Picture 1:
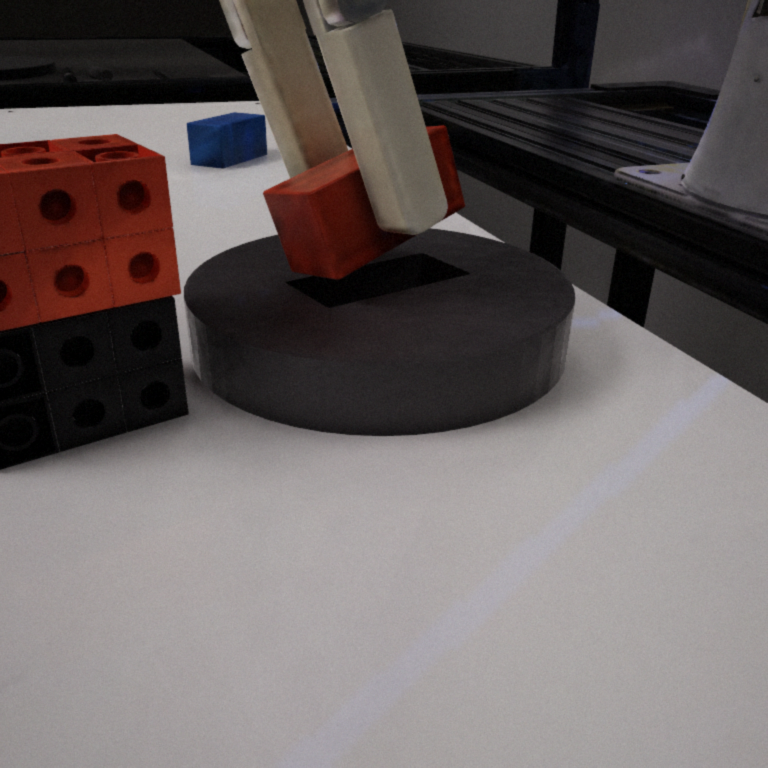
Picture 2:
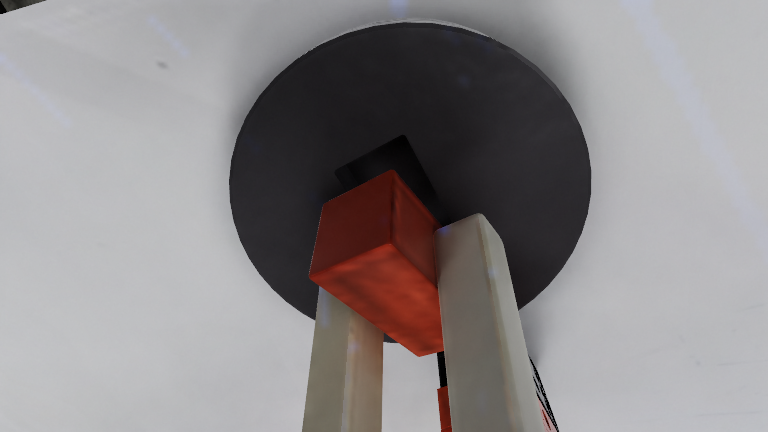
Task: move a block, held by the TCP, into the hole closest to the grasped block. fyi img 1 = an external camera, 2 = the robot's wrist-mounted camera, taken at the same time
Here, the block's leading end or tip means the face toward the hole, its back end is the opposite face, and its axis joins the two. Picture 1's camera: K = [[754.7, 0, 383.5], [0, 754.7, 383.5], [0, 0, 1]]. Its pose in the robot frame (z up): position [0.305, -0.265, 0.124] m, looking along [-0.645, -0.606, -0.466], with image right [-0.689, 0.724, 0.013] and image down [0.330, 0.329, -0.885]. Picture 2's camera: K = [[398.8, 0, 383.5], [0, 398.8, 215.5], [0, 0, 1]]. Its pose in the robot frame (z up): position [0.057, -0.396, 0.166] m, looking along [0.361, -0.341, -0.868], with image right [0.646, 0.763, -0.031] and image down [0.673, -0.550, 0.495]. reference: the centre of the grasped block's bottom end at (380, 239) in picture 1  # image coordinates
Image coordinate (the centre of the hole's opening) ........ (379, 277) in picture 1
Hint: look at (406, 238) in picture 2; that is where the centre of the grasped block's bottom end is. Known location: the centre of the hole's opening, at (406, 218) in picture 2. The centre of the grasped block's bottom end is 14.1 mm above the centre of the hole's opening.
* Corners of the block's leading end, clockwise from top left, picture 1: (290, 272), (415, 204), (467, 206), (338, 281)
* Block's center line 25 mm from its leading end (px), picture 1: (358, 169)
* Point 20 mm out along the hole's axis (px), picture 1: (380, 222)
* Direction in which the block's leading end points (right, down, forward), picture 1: [0.28, 0.84, 0.47]
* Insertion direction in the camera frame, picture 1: [-0.01, 0.88, 0.47]
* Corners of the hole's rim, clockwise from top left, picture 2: (332, 170), (404, 133), (473, 261), (409, 287)
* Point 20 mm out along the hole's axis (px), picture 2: (408, 248)
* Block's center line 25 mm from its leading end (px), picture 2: (406, 300)
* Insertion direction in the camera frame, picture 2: [0.03, -0.50, 0.87]
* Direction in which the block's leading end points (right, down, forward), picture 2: [0.04, -0.73, 0.68]
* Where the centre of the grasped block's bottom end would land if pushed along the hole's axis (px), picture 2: (406, 219)
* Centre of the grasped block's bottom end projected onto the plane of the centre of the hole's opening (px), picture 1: (379, 277)
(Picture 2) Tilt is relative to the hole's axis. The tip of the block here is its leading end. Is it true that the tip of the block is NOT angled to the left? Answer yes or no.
yes
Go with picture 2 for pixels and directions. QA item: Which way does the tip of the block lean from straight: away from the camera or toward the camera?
The tip leans 17° toward the camera.
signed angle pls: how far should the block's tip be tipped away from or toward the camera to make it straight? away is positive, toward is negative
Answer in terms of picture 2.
+17°
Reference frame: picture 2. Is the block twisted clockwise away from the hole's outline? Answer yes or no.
No
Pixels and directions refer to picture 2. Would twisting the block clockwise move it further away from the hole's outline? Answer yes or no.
No
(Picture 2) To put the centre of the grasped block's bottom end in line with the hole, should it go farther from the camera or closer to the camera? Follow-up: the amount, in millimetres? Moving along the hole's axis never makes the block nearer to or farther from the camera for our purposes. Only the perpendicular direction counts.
0.0 mm
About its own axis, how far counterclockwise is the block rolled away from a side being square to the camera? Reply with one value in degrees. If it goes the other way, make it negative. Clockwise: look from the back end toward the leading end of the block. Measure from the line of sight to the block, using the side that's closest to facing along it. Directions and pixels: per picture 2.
32
